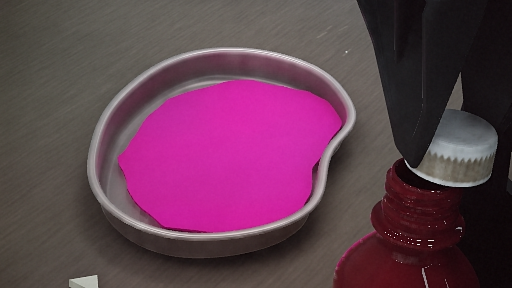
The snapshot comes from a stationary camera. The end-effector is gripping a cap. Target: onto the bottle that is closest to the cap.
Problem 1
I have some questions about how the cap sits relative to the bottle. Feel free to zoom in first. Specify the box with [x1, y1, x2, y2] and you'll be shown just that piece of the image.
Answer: [342, 50, 512, 220]
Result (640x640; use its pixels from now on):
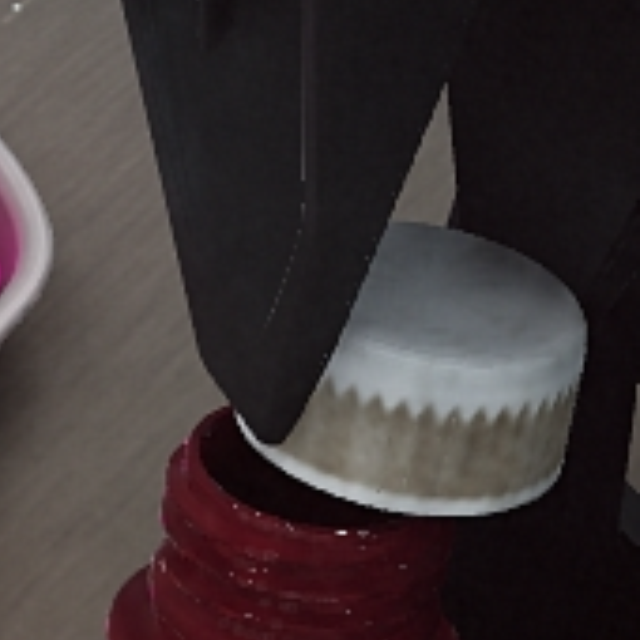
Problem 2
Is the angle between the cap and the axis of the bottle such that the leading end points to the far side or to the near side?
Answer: Near side
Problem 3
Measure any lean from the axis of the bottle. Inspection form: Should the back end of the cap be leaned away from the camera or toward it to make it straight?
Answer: The back end should be leaned 3.5° toward the camera.
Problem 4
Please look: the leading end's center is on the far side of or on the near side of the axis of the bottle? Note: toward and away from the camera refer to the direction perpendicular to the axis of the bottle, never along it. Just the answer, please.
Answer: Far side
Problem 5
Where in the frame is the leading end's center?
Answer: (397, 434)
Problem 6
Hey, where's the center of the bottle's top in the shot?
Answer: (317, 462)
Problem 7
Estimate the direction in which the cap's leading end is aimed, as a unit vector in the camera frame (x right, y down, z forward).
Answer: [-0.12, 0.88, 0.47]
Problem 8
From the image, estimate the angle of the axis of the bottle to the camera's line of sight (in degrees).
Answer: 58.7
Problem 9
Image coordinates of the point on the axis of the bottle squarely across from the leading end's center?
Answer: (321, 434)
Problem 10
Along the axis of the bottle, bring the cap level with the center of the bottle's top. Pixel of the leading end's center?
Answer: (392, 462)
